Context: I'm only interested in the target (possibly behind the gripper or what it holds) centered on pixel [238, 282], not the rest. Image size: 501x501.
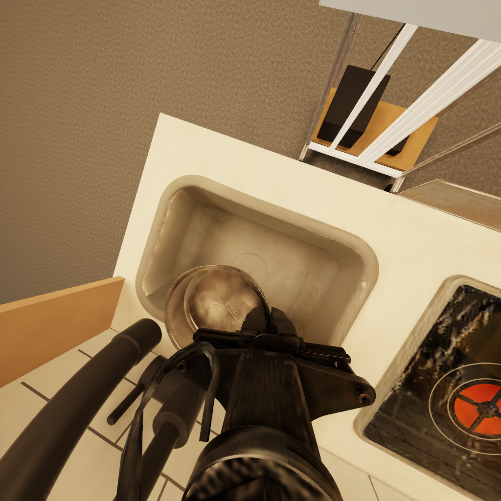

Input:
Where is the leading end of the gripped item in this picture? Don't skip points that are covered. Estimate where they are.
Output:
(225, 305)
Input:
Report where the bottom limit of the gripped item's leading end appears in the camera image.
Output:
(226, 343)
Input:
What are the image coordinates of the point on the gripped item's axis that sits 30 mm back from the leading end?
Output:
(213, 321)
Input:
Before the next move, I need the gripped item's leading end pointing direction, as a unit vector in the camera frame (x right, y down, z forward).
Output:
[0.16, -0.09, 0.98]
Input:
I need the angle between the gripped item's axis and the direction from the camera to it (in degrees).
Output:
31.5°
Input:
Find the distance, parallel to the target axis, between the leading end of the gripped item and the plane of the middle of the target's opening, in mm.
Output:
Unclear from this far: about 0 to 16 mm. A closer look would settle it.
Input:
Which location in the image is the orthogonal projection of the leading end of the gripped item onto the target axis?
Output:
(236, 285)
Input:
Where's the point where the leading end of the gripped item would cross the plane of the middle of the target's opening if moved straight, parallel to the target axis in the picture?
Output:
(227, 301)
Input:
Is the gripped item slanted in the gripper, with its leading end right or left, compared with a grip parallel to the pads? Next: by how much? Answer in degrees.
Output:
right, 2.4°
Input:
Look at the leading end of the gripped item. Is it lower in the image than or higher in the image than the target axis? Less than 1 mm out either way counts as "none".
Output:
lower
